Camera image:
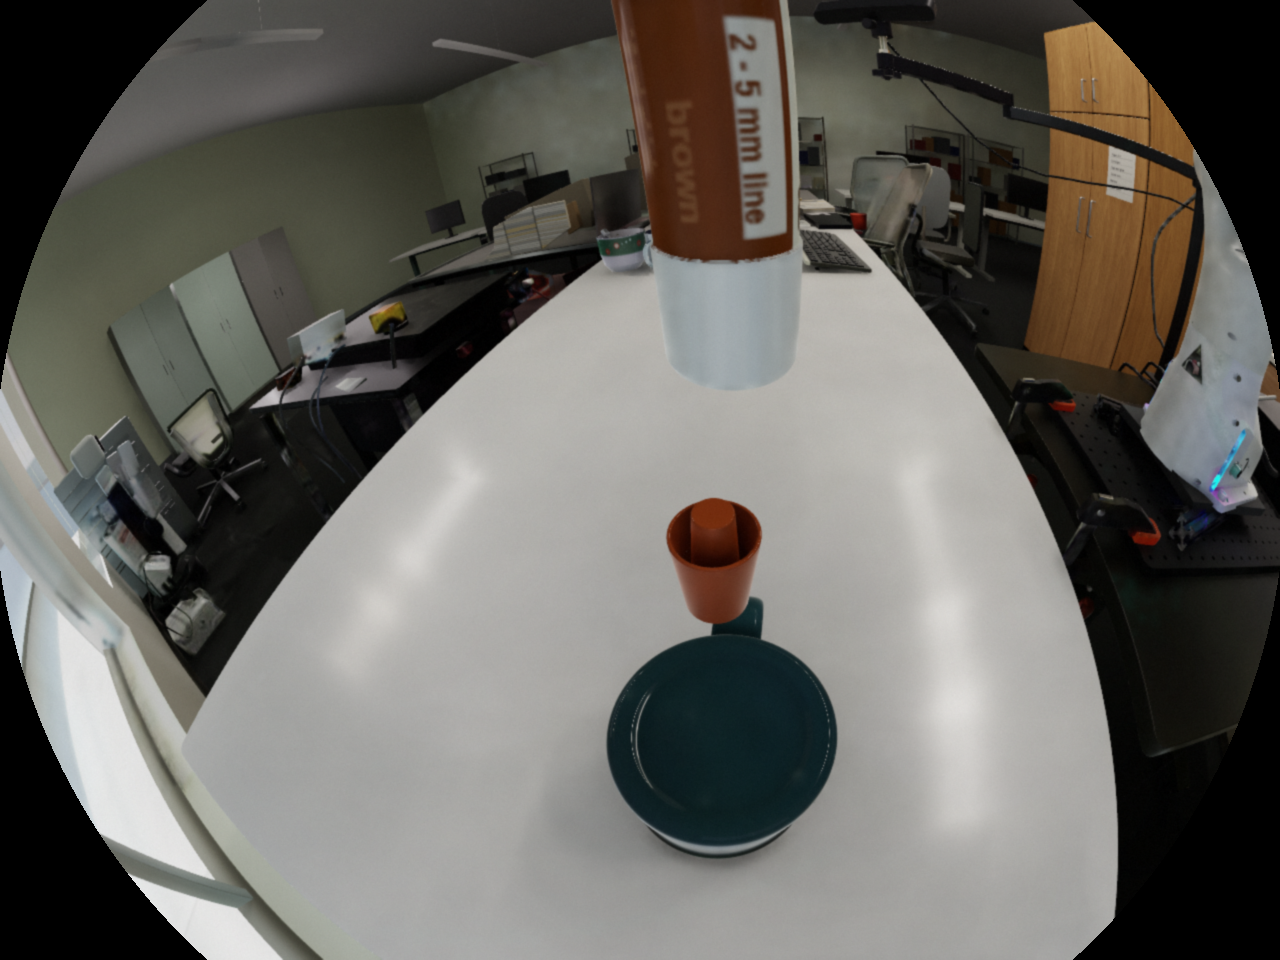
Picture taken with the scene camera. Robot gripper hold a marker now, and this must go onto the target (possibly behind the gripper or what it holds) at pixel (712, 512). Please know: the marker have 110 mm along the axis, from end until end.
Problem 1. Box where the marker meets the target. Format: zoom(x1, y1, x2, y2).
zoom(450, 60, 1020, 630)
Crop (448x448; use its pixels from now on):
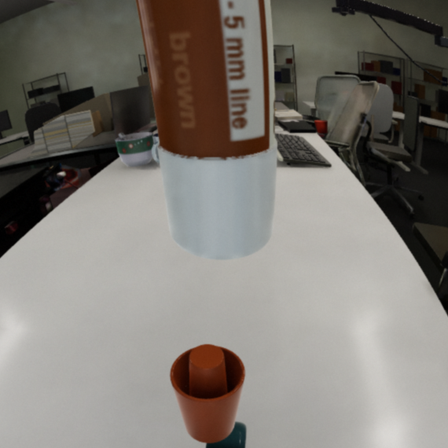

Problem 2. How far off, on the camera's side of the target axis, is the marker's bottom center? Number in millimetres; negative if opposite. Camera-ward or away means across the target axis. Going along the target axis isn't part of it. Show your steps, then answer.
Bottom at [221, 231], target at [206, 355]
Gap along the axis ≈ 33.3 mm
Pushed straight on, it lands at [224, 364]
Its miss has a component of 9.8 px nearer to the camera
Scale that way ≈ 3.08 px/mm
Offset = 9.8 / 3.08 = 3.2 mm
=> 3.2

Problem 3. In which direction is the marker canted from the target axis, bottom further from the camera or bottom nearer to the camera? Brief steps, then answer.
If it were straight, the marker would be seen about 65° from end-on
It's seen about 57° from end-on
Its back end leans 65 - 57 = 8° nearer to the camera, so its bottom points further from the camera
=> further

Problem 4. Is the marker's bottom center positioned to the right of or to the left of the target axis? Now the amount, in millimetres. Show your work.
Bottom at [221, 231], target at [206, 355]
Gap along the axis ≈ 33.3 mm
Pushed straight on, it lands at [224, 364]
Its miss has a component of 17.9 px to the right
Scale that way ≈ 4.26 px/mm
Offset = 17.9 / 4.26 = 4.2 mm
=> 4.2 mm right
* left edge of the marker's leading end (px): [169, 233]
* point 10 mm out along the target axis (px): [204, 323]
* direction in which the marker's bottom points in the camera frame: [0.14, 0.66, 0.74]
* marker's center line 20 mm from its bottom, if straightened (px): [212, 114]
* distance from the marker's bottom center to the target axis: 5.3 mm
